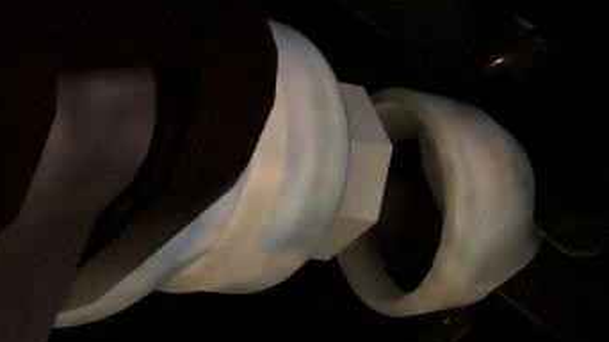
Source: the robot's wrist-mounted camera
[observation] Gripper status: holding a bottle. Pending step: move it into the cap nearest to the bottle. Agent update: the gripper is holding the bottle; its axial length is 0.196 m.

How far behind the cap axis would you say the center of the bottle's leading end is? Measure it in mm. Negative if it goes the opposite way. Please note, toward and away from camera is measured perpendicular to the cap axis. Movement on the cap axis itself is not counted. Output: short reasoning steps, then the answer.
Leading end at (319, 167), cap at (385, 200)
Gap along the axis ≈ 8.5 mm
Pushed straight in, it lands at (375, 169)
Its miss has a component of 11.0 px away from the viewer
Scale that way ≈ 3.99 px/mm
Offset = 11.0 / 3.99 = 2.8 mm
Final answer: +2.8

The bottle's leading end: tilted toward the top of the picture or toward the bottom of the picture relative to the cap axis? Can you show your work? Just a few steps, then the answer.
Leading end at (319, 167)
10 mm back along its center line: (265, 159)
If it were straight, that would be at (253, 165)
The difference has a component of 6.2 px toward the top of the picture
At about 7.24 px/mm, that's 6.2 / 7.24 = 0.9 mm
Its tail end leans asin(0.9 / 10) = 5° that way, so its leading end points toward the bottom of the picture
Final answer: Down

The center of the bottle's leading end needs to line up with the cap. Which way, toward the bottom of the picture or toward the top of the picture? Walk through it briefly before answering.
Leading end at (319, 167), cap at (385, 200)
Gap along the axis ≈ 8.5 mm
Pushed straight in, it lands at (375, 169)
Its miss has a component of 31.1 px toward the top of the picture
Scale that way ≈ 7.14 px/mm
Offset = 31.1 / 7.14 = 4.4 mm
Final answer: Down

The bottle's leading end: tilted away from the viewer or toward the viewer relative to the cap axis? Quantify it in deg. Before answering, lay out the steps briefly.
If it were straight, the bottle would be seen about 60° from end-on
It's seen about 46° from end-on
Its tail end leans 60 - 46 = 14° toward the viewer, so its leading end points away from the viewer
Final answer: Away, 14°
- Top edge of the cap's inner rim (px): (386, 101)
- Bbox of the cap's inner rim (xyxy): [333, 102, 445, 300]
